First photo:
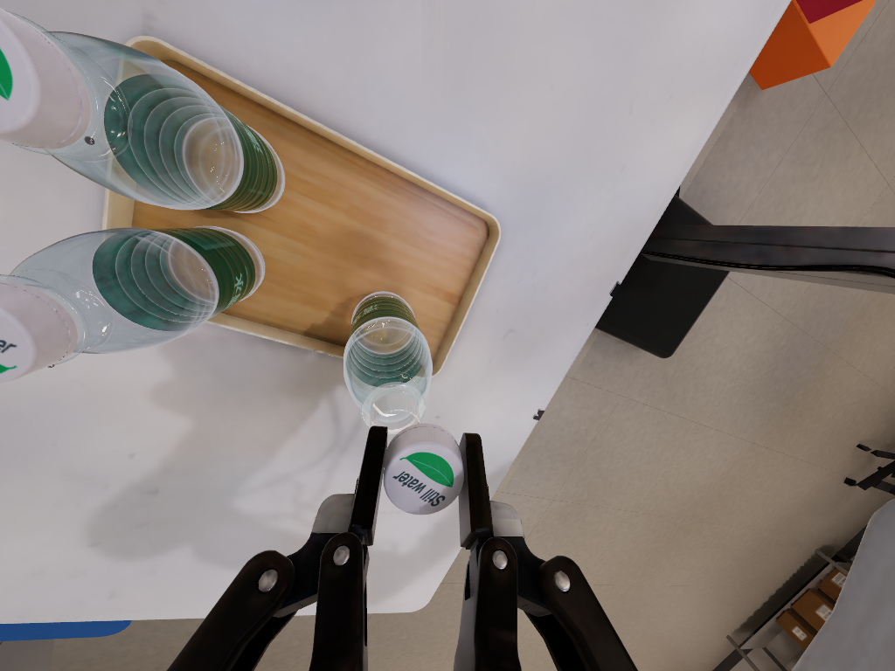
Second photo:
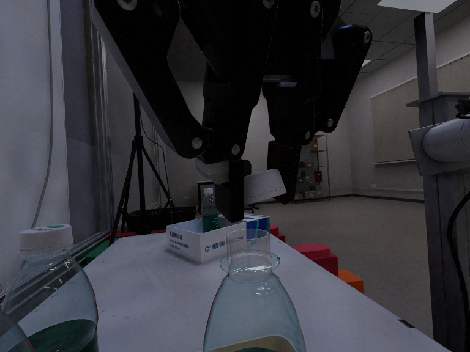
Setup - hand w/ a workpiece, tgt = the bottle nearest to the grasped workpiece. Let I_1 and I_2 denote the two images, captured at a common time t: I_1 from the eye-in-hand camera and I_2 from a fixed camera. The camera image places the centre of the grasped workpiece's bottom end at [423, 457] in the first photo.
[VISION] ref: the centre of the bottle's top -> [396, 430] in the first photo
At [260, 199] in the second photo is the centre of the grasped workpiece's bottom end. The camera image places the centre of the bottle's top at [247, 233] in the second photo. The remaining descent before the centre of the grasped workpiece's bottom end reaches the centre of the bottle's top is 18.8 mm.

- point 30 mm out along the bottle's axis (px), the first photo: [401, 480]
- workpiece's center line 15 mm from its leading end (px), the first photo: [424, 479]
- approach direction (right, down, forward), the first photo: [-0.23, -0.36, 0.90]
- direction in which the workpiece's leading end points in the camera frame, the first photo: [-0.11, -0.16, 0.98]
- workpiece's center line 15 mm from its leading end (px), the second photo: [253, 176]
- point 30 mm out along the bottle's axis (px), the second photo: [244, 182]
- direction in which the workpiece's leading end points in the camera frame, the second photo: [0.28, 0.95, -0.10]
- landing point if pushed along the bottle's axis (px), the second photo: [262, 230]
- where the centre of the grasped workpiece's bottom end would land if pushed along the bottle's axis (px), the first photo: [417, 429]
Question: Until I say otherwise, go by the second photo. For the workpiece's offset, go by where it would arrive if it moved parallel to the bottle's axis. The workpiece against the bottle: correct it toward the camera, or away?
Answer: toward the camera
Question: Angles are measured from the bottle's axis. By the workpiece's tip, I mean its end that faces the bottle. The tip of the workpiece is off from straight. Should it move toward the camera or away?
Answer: away
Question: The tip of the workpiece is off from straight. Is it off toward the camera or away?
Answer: toward
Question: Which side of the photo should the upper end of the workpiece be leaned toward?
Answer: The right.
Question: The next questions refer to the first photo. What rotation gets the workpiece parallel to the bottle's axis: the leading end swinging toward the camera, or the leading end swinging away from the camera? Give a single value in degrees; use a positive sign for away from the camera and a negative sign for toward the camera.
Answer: -12.8
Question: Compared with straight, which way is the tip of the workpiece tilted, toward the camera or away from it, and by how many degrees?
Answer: Away from the camera, 12.8°
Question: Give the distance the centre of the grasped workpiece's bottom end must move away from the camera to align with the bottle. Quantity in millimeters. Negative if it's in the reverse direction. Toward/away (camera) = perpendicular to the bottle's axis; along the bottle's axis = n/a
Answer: -2.4
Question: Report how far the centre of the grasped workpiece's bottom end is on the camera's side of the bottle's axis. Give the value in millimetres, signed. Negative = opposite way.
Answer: -2.4
